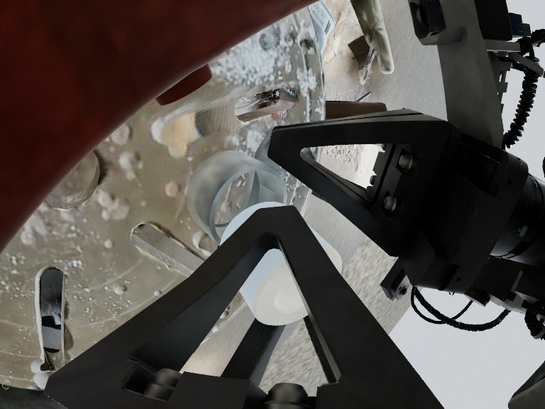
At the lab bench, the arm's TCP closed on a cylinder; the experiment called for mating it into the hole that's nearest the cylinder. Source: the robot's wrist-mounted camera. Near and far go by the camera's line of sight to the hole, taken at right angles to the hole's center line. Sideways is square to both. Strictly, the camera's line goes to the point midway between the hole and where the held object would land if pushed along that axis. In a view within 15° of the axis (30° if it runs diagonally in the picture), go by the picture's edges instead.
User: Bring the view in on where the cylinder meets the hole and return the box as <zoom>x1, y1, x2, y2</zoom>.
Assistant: <zoom>140, 110, 340, 310</zoom>
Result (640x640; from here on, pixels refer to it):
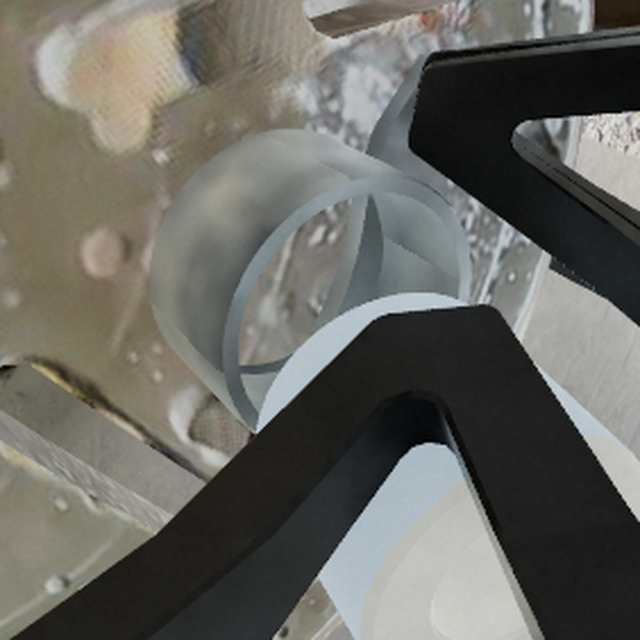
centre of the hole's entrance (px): [356, 320]
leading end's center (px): [381, 409]
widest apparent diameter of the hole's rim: 268 px
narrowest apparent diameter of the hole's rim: 192 px
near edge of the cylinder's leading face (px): [293, 342]
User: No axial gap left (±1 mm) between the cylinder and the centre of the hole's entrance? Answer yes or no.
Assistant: no
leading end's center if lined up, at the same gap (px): [400, 352]
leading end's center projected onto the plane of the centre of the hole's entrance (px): [339, 375]
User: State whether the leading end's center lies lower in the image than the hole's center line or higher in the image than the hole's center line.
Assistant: lower
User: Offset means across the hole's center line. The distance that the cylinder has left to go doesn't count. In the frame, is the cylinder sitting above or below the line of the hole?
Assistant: Below
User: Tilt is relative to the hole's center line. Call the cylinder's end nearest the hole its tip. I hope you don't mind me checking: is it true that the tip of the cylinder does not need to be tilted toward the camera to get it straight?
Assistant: No
